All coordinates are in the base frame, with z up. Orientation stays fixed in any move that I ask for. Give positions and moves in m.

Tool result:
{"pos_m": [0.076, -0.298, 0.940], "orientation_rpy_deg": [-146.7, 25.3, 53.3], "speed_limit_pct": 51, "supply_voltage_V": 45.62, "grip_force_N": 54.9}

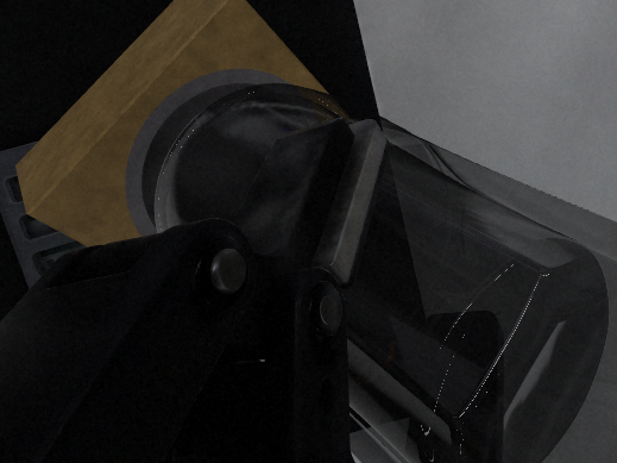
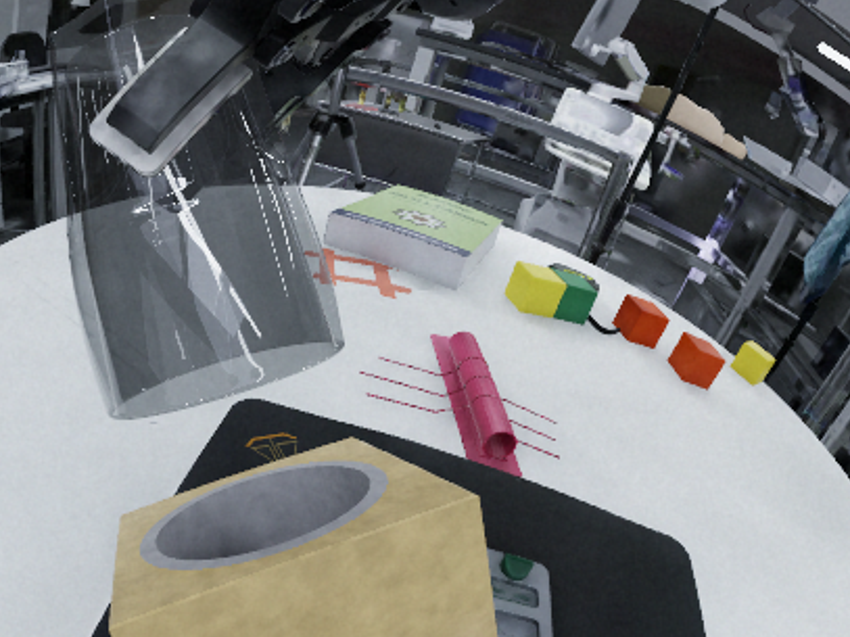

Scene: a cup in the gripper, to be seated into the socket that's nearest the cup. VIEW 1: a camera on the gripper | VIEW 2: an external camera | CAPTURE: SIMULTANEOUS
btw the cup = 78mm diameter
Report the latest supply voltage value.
45.62 V
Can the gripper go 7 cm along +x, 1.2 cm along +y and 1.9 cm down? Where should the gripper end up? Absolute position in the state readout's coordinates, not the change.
[0.146, -0.286, 0.921]
